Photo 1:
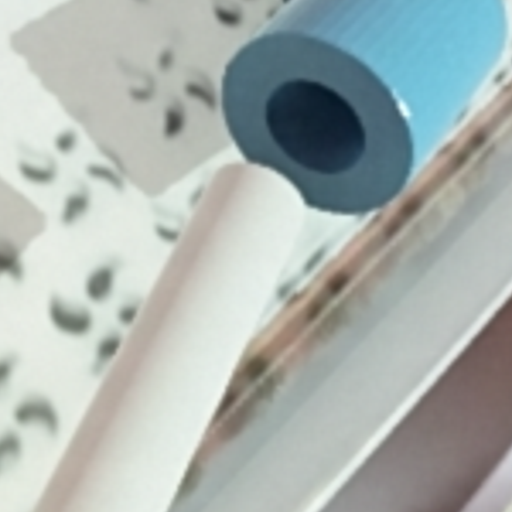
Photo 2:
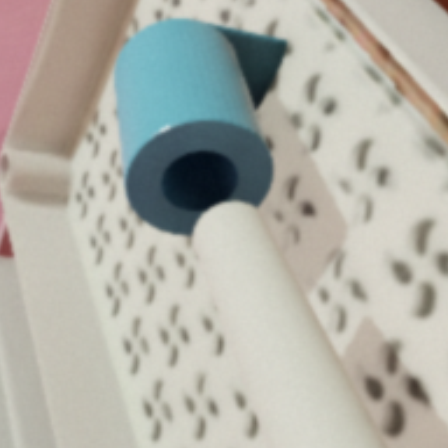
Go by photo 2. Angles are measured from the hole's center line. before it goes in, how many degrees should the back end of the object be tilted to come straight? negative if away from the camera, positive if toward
-9°
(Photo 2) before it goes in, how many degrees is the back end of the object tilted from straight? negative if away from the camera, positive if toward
+9°
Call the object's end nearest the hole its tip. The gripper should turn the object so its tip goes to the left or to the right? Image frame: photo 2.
So the tip goes to the right.
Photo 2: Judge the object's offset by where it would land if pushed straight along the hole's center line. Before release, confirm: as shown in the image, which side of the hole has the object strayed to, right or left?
Right
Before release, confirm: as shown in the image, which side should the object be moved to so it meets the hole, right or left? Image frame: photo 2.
Left
